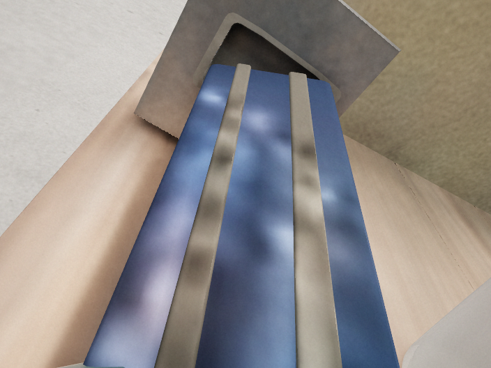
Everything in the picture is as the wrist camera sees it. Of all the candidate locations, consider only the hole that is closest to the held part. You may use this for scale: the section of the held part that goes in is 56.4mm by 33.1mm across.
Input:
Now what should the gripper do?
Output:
Tilt the held part's back end 7 deg to the near side, pivoting on its leading end. Twist it 26 deg clockwise, as seen from its back end. Shift the held part 3.2 mm to the near side. Then guide it straight in.
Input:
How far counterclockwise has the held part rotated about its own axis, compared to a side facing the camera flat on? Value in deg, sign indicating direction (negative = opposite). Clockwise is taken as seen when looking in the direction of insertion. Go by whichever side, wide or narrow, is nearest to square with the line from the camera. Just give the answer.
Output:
-5
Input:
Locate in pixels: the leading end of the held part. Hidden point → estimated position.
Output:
[266, 99]
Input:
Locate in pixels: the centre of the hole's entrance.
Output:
[267, 86]
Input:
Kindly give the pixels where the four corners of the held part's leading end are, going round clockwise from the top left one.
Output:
[211, 58], [331, 77], [313, 134], [209, 119]
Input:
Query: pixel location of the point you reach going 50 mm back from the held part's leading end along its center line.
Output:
[260, 165]
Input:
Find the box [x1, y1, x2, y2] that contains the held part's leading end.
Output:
[209, 58, 331, 134]
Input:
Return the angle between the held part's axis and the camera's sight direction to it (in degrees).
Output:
29 deg
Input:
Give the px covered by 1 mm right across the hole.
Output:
2.0
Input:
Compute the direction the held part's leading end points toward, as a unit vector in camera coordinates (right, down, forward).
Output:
[0.07, -0.66, 0.75]
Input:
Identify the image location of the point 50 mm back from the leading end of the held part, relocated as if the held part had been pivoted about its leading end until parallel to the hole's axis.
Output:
[262, 152]
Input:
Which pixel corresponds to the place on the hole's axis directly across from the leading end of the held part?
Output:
[266, 93]
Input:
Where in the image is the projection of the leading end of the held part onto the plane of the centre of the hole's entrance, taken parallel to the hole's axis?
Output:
[266, 92]
